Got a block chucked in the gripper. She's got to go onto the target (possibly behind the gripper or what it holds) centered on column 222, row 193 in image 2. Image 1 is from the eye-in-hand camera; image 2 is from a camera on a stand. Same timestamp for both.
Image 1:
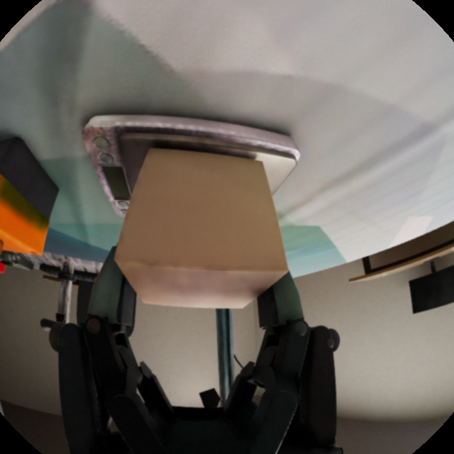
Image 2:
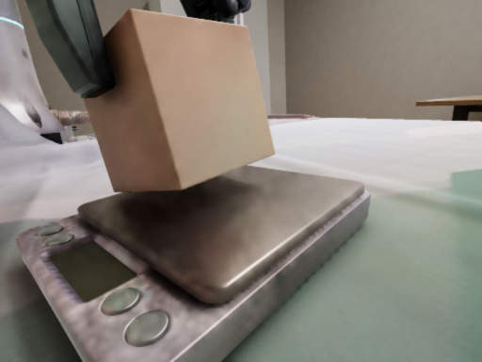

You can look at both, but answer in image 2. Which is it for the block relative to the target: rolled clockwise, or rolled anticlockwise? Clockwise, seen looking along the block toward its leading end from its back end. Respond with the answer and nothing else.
anticlockwise
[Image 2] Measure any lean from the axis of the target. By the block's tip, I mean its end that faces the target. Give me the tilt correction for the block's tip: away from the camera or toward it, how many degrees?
Away from the camera, 7°
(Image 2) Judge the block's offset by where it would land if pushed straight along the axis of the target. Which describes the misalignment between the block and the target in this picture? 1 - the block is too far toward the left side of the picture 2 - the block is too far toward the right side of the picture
1
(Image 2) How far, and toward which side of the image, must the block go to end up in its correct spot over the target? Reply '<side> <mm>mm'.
right 12.2mm
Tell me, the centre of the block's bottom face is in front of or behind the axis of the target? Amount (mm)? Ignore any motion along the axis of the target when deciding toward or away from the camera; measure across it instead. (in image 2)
behind, 11.9 mm
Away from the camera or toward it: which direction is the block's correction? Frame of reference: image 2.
Toward the camera.
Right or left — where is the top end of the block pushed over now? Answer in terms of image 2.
It is pushed over to the left.
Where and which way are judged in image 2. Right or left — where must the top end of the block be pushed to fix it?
It must be pushed to the right.
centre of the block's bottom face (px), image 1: [200, 193]
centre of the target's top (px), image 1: [200, 196]
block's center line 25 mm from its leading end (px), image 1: [199, 227]
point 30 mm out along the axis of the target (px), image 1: [199, 237]
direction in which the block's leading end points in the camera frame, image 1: [-0.05, -0.83, 0.56]
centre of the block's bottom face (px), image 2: [194, 173]
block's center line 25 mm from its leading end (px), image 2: [181, 124]
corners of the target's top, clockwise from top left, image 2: [71, 205], [224, 161], [369, 181], [213, 296]
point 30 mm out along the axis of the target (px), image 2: [216, 129]
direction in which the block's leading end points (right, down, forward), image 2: [0.23, 0.96, 0.18]
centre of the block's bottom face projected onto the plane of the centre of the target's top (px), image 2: [196, 188]
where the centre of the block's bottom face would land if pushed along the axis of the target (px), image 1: [201, 182]
